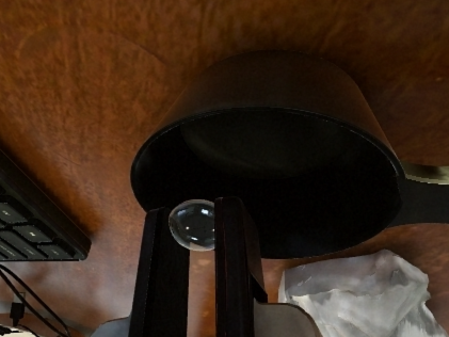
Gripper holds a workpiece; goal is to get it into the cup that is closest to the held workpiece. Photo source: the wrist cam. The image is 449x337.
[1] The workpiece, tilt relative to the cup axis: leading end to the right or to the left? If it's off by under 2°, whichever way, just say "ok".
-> Left

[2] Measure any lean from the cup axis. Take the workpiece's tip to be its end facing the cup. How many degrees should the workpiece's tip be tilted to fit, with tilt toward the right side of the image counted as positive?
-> 6°

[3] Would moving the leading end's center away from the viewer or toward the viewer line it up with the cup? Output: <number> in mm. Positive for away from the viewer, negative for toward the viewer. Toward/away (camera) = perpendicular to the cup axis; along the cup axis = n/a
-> 4.1

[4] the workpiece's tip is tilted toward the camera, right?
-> no

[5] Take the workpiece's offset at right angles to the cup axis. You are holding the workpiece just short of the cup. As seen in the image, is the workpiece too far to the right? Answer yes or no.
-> No

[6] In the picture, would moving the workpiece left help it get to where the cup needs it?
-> No
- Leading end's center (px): (200, 215)
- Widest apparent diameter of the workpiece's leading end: 56 px
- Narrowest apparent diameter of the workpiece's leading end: 37 px
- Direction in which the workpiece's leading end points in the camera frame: [0.09, -0.62, 0.78]
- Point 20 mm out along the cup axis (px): (244, 261)
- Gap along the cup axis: 11.2 mm
